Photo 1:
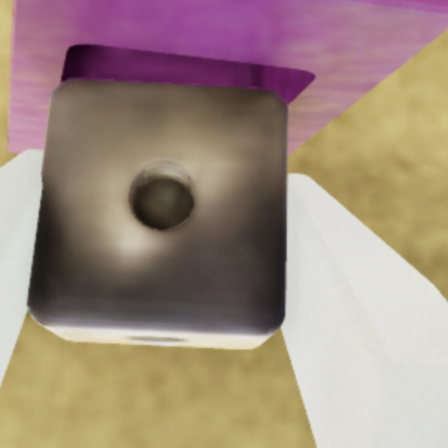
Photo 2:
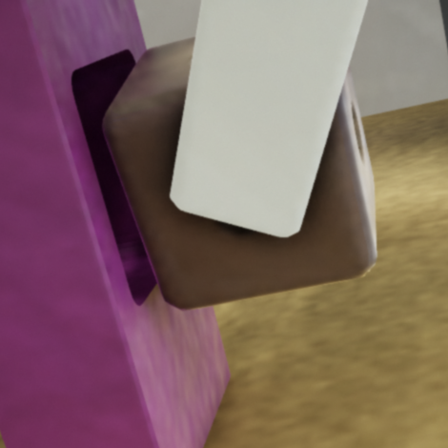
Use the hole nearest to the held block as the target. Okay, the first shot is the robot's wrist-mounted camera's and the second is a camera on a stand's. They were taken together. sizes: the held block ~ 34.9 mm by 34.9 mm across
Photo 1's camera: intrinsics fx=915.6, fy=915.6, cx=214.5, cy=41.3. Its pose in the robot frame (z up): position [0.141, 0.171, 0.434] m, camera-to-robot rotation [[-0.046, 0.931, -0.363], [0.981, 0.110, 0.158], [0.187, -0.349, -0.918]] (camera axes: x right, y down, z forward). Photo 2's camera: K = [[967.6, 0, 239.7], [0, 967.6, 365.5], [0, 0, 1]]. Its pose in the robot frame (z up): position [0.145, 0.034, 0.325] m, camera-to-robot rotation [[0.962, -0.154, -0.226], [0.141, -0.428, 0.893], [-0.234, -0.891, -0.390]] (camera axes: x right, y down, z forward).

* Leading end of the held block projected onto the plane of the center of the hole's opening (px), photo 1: (172, 98)

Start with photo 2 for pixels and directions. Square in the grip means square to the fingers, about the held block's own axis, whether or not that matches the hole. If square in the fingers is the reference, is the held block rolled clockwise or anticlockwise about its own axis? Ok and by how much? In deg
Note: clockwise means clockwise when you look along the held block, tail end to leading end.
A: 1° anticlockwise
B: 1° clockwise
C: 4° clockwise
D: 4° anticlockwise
D
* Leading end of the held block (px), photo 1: (171, 112)
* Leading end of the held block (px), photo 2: (150, 180)
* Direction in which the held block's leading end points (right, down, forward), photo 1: [0.04, -0.93, 0.37]

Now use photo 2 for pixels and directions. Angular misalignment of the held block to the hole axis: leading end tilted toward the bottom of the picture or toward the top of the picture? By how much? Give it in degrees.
1° down
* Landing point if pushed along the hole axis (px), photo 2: (136, 183)
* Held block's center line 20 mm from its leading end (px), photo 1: (163, 237)

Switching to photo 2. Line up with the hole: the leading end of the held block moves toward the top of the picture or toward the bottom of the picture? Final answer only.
Up

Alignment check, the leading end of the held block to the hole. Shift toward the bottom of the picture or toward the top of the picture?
Up
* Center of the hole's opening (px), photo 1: (175, 94)
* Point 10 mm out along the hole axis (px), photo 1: (171, 155)
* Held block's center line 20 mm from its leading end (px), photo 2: (266, 154)
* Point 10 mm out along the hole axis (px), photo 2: (191, 159)

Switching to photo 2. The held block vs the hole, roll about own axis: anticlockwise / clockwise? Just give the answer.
Anticlockwise
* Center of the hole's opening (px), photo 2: (133, 171)
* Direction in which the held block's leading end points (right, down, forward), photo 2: [-0.96, 0.17, 0.23]
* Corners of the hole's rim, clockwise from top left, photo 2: (66, 73), (131, 46), (183, 245), (136, 312)
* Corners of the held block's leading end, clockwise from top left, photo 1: (53, 71), (287, 83), (266, 146), (78, 136)
